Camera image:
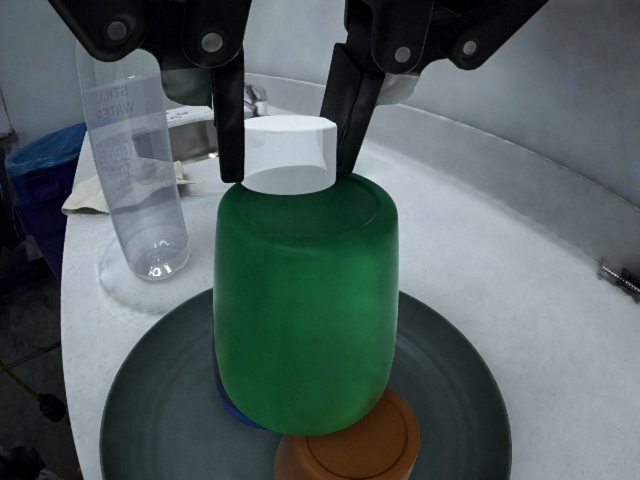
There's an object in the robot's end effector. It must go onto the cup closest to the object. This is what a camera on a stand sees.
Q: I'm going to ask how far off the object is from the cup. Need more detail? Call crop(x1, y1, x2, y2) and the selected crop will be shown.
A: crop(80, 40, 390, 350)
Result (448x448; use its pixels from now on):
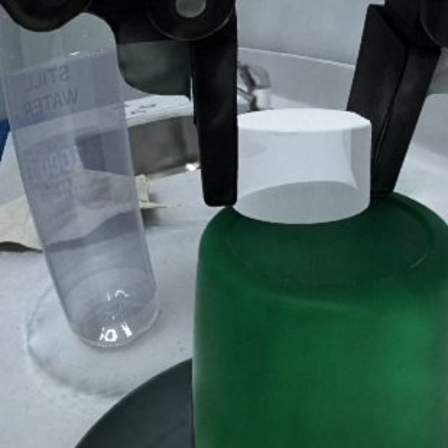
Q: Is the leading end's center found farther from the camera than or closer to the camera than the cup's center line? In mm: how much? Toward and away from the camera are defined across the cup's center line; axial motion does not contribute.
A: Farther, 11 mm
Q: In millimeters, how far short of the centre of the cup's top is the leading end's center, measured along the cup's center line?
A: 2 mm
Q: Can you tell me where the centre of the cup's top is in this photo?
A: (329, 229)
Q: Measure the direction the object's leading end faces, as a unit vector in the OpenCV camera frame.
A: [-0.04, 0.87, 0.50]
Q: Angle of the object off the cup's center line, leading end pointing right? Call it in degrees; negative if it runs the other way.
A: 0
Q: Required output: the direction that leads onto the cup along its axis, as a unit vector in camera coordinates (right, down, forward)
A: [-0.04, 0.81, 0.58]
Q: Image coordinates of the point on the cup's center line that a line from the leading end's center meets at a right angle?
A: (330, 222)
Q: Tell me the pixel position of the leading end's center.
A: (300, 198)
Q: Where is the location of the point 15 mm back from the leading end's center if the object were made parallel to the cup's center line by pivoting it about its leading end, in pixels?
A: (300, 131)
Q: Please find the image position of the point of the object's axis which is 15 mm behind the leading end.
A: (300, 130)
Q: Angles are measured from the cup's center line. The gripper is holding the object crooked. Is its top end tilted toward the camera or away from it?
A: away
